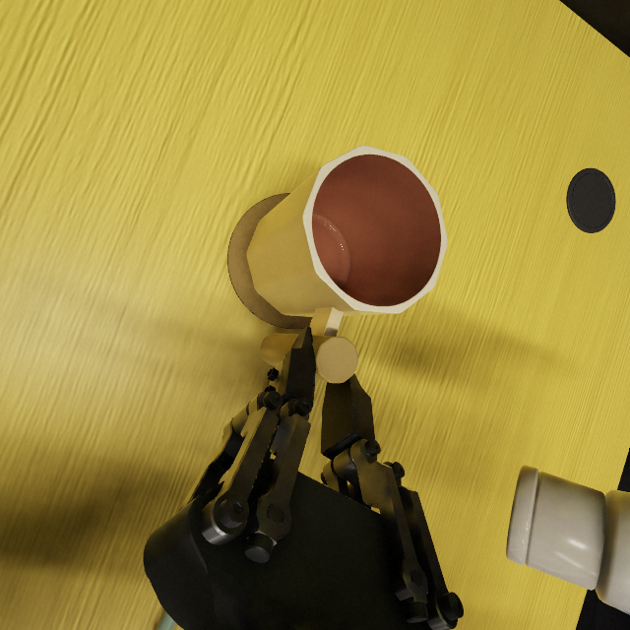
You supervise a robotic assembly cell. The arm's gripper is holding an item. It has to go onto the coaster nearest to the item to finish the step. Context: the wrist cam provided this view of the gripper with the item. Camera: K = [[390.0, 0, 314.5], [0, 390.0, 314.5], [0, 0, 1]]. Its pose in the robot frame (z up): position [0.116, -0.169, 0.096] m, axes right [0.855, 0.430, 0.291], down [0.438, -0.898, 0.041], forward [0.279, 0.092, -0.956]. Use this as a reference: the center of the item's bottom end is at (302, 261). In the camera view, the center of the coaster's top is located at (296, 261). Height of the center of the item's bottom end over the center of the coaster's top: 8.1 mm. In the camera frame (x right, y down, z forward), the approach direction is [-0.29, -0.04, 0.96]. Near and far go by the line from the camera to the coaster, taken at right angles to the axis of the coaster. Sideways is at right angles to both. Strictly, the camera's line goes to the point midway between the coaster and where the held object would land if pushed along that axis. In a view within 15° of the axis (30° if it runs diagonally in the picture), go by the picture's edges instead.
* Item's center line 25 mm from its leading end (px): (316, 255)
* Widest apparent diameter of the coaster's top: 137 px
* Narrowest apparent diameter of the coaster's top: 130 px
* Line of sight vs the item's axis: 24°
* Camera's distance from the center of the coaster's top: 29.4 cm
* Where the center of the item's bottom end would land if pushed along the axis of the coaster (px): (299, 262)

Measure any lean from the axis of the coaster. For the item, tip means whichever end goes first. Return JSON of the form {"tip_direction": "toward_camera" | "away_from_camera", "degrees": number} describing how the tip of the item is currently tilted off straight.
{"tip_direction": "toward_camera", "degrees": 8}

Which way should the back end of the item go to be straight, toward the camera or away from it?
Toward the camera, by 8°.

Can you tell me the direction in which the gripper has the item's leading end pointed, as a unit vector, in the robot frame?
[-0.08, -0.11, -0.99]

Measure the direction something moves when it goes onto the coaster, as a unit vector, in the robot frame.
[0.00, 0.00, -1.00]

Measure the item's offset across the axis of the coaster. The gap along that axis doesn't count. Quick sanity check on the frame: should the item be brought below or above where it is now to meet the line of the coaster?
Above

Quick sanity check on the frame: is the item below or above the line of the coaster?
Below

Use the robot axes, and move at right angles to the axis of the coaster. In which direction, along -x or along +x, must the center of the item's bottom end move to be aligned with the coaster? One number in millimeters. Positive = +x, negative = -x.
-2

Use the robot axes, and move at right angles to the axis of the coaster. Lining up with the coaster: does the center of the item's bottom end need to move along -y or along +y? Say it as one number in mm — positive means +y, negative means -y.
0
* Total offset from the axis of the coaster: 2 mm
